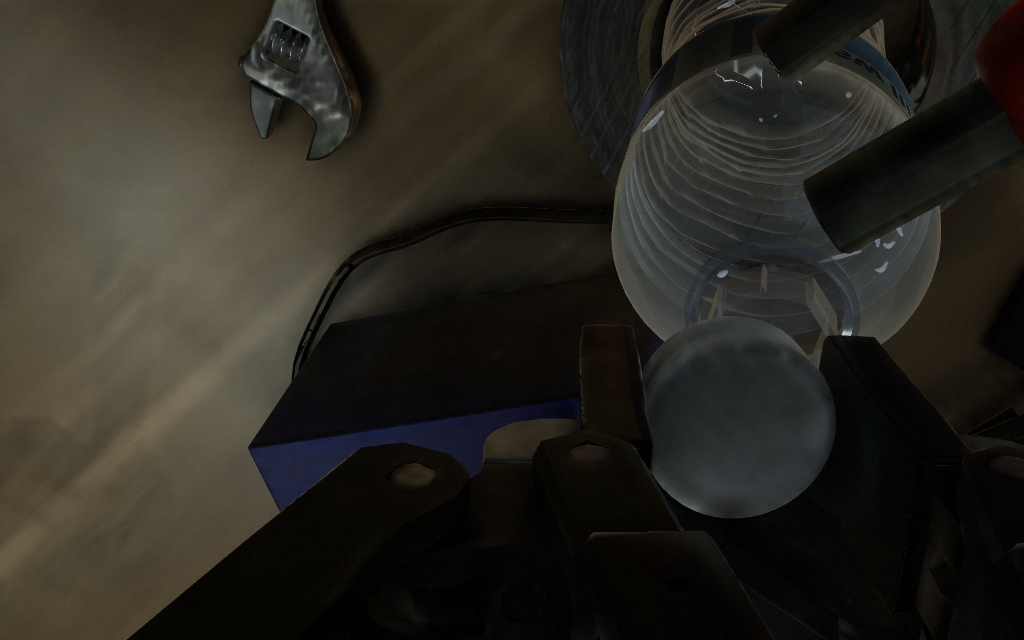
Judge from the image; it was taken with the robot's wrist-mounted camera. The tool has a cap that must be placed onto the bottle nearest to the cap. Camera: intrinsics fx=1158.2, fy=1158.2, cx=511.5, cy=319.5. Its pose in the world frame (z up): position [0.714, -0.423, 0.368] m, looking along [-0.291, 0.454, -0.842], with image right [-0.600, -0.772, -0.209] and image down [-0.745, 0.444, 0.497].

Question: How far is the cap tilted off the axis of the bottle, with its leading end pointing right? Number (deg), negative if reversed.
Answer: -13
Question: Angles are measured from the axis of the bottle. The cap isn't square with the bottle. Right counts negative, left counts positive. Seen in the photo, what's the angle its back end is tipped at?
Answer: -13°
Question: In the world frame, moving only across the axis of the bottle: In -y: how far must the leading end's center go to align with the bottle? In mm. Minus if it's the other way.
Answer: +1.3
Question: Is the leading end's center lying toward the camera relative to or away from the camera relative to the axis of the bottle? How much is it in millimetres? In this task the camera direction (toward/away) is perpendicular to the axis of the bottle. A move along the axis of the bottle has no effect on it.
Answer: toward, 6.1 mm
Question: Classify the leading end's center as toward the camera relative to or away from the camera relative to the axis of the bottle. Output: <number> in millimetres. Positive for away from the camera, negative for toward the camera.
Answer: -6.1
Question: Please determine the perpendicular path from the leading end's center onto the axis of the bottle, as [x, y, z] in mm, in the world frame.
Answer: [-8.4, -1.3, 0.0]
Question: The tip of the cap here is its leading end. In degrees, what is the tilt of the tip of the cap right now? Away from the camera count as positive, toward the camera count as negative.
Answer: +10°
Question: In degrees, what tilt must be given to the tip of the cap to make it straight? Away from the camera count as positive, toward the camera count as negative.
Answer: -10°
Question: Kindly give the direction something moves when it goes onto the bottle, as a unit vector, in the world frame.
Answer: [0.00, 0.00, -1.00]
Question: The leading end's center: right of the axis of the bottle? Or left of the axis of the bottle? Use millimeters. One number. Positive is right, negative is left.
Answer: -5.9
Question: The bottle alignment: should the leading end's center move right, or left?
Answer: right
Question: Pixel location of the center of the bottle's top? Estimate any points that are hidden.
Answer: (768, 343)
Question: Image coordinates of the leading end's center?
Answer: (724, 403)
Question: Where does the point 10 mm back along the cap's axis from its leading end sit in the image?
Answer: (738, 434)
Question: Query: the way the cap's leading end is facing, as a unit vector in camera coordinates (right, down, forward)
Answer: [-0.01, -0.35, 0.94]
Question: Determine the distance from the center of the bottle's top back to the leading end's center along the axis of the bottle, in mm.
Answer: 27.7 mm
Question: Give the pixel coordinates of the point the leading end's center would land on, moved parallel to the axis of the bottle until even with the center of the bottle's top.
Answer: (734, 308)
